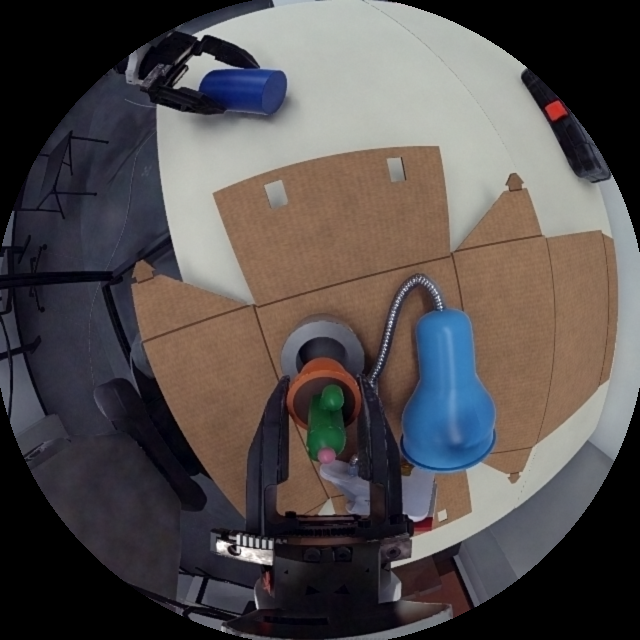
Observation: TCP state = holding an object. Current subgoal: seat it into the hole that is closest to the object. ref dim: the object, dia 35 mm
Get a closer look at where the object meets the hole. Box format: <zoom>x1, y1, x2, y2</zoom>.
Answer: <zoom>240, 270, 440, 470</zoom>
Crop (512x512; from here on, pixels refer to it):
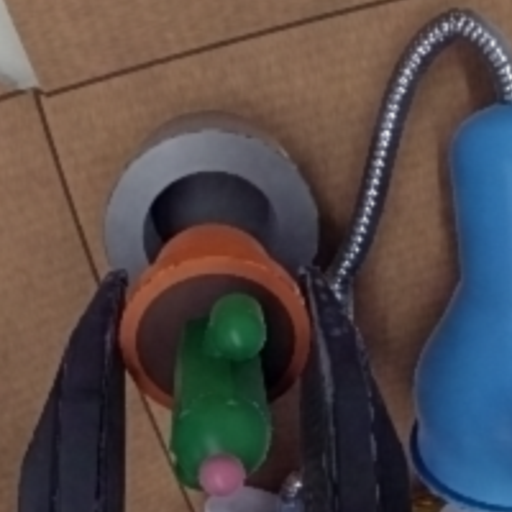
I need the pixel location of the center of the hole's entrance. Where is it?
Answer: [211, 237]
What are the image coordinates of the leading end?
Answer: [212, 279]
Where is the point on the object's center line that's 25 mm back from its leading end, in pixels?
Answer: [215, 334]
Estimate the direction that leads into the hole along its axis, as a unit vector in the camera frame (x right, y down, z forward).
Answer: [0.00, -0.15, 0.99]
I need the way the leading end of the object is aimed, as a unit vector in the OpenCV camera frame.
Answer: [-0.01, -0.17, 0.99]
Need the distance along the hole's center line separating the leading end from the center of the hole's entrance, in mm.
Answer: 24
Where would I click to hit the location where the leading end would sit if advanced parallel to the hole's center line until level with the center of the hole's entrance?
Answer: [211, 243]
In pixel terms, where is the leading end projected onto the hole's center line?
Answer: [212, 273]
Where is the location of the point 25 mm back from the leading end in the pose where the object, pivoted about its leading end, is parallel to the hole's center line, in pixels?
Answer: [214, 333]
